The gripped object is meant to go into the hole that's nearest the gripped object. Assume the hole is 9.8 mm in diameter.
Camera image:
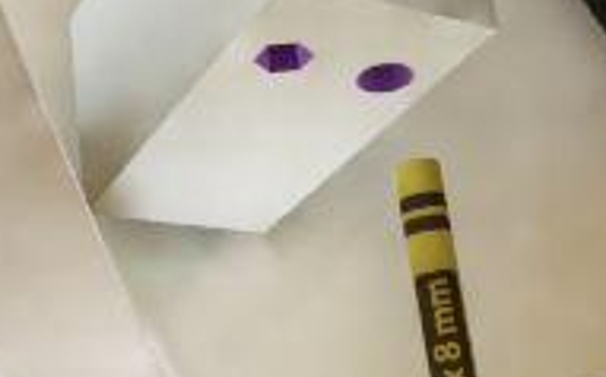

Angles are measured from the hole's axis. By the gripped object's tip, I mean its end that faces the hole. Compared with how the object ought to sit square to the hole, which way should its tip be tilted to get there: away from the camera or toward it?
Away from the camera
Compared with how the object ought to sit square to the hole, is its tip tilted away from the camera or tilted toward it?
Toward it
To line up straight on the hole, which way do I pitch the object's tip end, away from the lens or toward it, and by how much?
Away from the lens, 8°
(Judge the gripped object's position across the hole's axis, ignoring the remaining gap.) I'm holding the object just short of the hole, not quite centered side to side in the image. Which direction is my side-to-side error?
Rightward.
